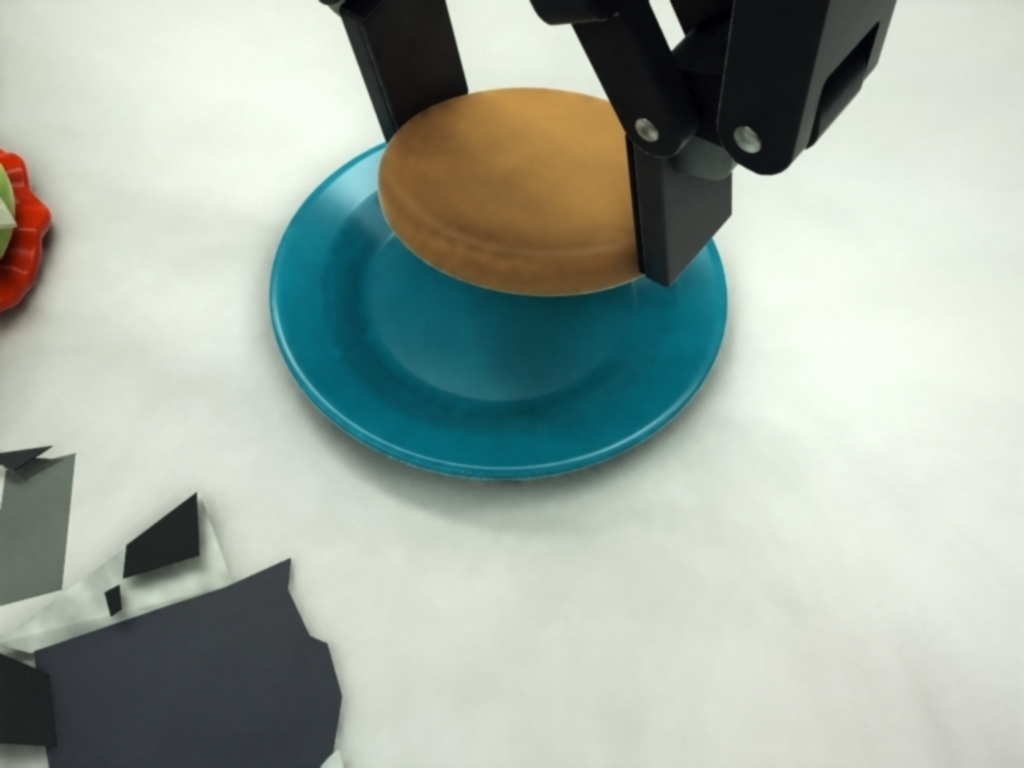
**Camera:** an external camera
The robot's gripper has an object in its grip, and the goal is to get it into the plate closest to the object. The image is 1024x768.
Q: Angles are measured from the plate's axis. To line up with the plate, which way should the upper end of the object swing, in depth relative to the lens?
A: Toward the lens

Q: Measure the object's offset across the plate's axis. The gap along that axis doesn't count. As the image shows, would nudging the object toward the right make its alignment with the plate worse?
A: Yes

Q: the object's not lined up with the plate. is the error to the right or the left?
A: to the right

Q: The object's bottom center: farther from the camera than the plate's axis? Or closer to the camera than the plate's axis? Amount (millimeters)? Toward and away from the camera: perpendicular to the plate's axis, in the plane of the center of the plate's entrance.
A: 6 mm farther

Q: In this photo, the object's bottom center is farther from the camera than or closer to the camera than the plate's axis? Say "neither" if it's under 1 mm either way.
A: farther

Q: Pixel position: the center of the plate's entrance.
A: [498, 274]

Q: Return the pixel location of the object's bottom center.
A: [536, 203]

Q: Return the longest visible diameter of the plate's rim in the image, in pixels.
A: 413

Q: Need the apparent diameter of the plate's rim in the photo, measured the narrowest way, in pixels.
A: 320

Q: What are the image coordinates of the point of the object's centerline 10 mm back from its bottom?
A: [539, 162]

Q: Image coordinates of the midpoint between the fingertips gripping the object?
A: [549, 193]

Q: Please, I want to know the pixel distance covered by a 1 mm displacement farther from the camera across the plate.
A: 3.5

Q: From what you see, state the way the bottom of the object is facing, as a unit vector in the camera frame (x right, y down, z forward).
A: [-0.05, 0.71, 0.70]

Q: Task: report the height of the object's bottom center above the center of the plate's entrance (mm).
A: 17

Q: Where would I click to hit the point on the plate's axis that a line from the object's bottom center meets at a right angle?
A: [500, 222]

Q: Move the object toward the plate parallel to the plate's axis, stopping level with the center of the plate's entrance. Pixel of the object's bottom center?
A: [532, 256]

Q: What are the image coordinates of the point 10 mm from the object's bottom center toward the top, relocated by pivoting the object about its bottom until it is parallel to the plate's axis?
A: [538, 168]
